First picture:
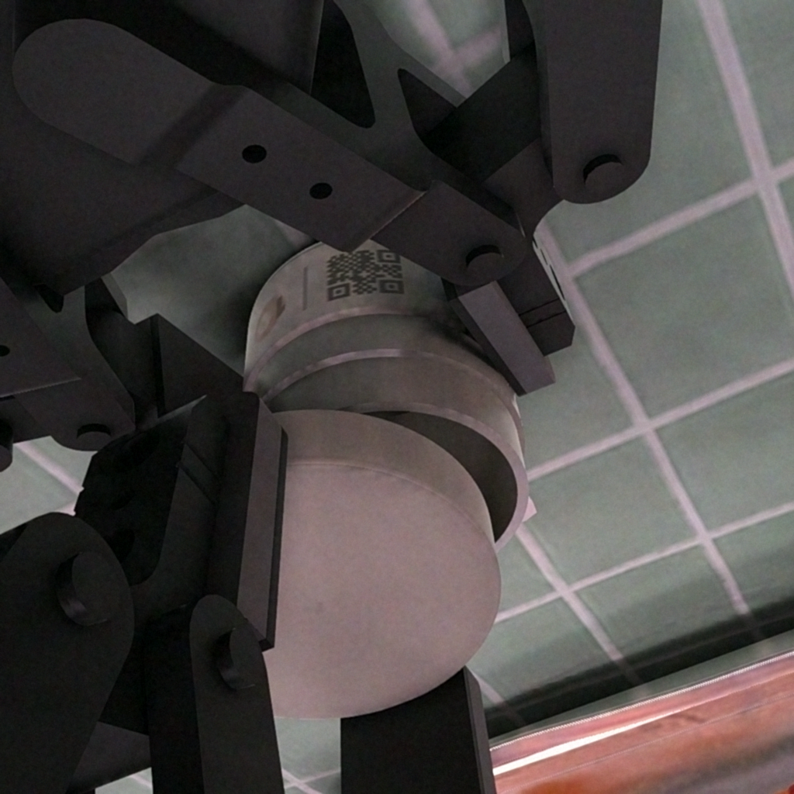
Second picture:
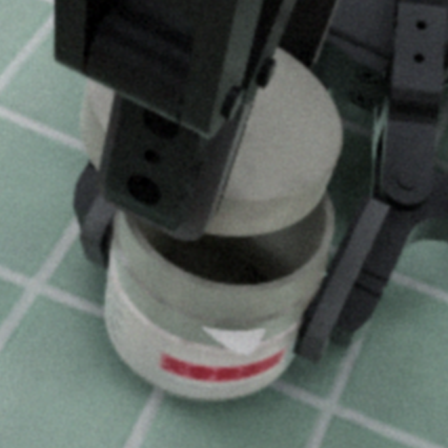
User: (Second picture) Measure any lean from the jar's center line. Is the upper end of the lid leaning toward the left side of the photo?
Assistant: No
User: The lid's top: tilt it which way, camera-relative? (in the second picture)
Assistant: Toward the camera.
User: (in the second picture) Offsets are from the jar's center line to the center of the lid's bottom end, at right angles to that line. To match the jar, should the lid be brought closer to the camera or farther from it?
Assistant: Closer
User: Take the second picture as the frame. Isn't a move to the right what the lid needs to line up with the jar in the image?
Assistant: Yes
